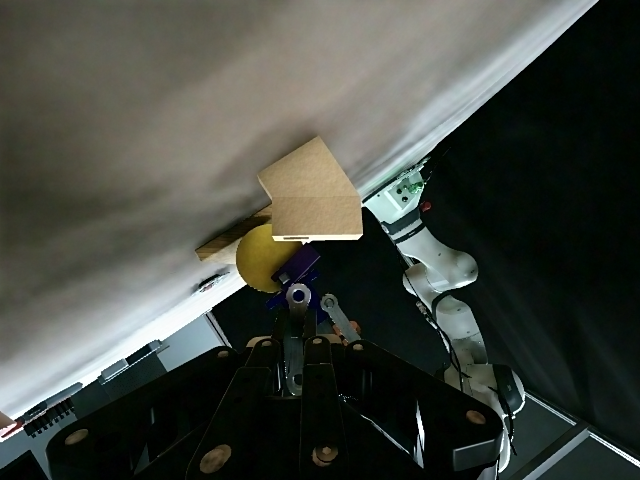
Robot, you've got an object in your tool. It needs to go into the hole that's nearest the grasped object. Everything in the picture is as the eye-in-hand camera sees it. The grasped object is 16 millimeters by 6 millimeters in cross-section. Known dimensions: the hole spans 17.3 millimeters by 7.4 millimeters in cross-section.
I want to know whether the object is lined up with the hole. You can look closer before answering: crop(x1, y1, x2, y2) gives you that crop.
crop(190, 230, 360, 400)
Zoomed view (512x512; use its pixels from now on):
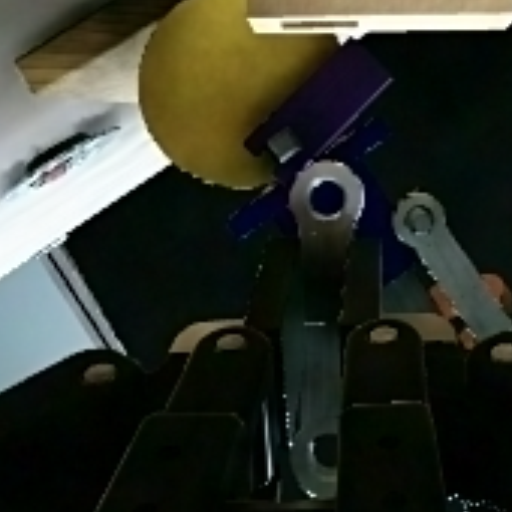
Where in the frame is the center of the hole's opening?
(319, 25)
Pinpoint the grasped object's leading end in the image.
(327, 161)
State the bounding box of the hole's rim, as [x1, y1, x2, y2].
[279, 20, 357, 29]
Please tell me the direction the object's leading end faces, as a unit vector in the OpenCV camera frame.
[-0.03, -0.98, 0.20]
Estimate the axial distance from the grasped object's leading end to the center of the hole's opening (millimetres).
30.3
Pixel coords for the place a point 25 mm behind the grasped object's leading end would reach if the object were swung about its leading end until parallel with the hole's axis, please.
(328, 279)
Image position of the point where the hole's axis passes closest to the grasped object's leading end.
(320, 160)
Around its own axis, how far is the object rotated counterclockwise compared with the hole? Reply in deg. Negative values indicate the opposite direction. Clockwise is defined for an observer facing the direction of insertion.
4
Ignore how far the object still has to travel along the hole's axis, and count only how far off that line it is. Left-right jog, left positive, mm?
1.5 mm
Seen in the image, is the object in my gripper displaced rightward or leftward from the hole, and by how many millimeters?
Rightward, 1.5 mm
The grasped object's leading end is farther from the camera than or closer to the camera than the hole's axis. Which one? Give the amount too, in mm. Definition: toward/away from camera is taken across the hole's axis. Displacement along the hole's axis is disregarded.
Unclear from this view: somewhere between 1.0 mm closer and 12.0 mm farther. A closer look or another angle would help.
